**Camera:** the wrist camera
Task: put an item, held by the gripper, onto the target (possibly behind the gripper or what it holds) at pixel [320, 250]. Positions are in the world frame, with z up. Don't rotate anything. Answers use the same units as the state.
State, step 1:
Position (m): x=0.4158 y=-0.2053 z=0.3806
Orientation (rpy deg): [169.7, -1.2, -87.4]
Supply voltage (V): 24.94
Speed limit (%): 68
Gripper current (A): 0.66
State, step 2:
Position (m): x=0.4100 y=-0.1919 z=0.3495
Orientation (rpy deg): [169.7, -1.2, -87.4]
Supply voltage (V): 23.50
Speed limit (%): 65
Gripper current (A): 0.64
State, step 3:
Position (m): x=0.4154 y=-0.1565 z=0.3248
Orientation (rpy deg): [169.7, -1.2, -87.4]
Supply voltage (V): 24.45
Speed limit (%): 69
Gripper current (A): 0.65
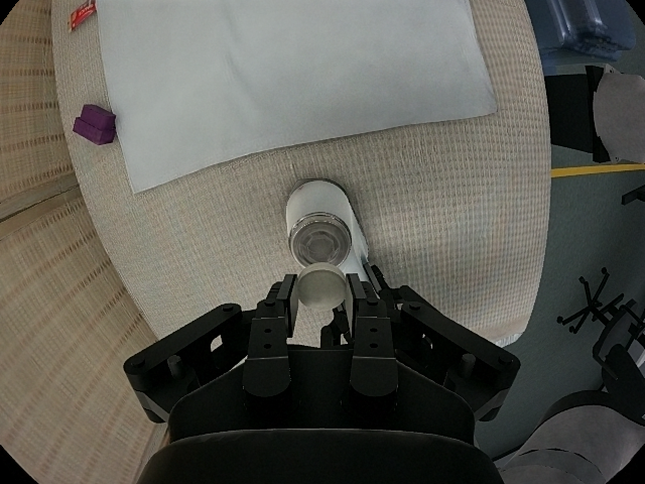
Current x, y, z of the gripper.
x=0.4154 y=-0.1565 z=0.3248
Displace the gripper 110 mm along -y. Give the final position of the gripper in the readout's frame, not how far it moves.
x=0.4154 y=-0.2665 z=0.3248
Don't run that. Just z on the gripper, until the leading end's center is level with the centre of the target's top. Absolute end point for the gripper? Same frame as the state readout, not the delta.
x=0.4154 y=-0.1565 z=0.2635
